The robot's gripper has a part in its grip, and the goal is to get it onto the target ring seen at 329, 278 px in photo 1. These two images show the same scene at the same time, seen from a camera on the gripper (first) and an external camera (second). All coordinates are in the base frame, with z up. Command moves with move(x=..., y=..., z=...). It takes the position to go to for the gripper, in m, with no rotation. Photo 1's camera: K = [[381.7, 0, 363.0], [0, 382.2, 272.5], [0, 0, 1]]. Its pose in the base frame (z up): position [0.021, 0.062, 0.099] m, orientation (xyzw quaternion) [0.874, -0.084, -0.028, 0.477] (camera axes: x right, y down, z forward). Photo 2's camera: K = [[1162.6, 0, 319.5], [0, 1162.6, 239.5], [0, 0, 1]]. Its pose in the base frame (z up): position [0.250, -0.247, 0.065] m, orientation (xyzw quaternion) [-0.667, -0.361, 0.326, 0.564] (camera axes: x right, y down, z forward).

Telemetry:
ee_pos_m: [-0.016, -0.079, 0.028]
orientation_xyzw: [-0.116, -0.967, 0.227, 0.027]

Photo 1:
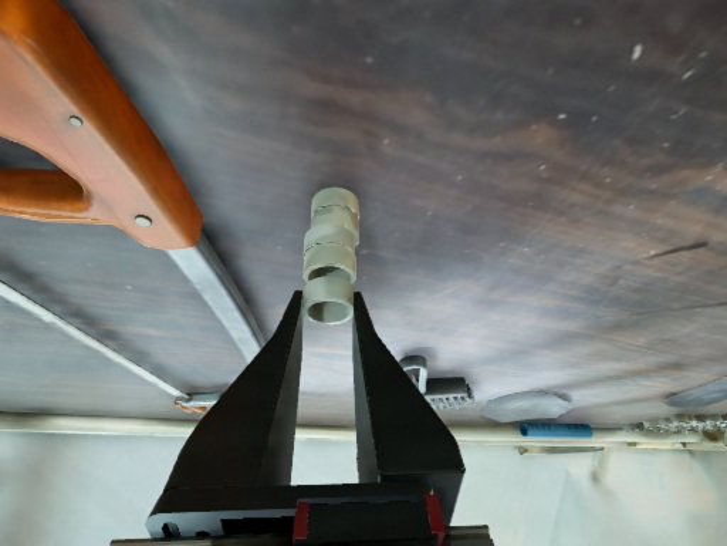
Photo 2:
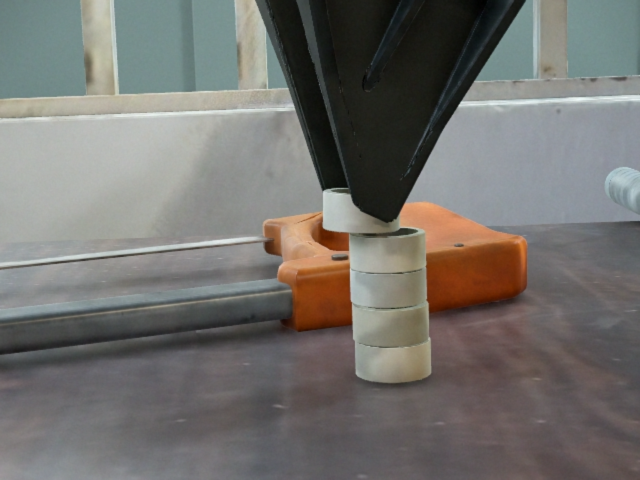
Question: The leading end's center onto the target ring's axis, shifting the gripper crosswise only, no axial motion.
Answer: move(x=-0.014, y=-0.072, z=0.028)
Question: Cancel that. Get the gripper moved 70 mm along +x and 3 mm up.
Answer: move(x=0.054, y=-0.079, z=0.031)
